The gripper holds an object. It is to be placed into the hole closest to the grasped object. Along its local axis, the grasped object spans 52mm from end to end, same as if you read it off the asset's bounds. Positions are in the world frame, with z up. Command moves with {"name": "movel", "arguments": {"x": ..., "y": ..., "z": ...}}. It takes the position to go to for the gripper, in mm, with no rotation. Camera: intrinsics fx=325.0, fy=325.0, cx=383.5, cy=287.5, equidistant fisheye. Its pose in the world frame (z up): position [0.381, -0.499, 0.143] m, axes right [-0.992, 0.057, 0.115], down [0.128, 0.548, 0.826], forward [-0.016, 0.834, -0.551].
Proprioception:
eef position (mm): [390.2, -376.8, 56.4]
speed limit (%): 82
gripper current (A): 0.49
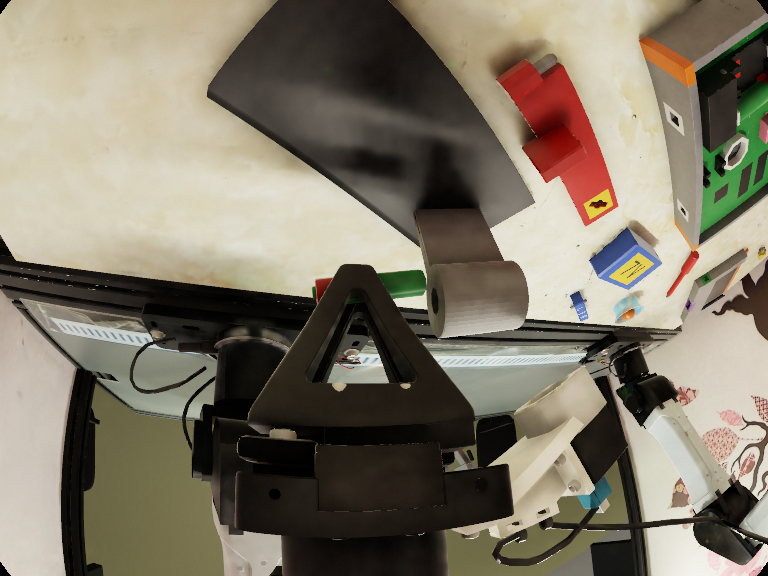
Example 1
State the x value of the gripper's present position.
390.2 mm
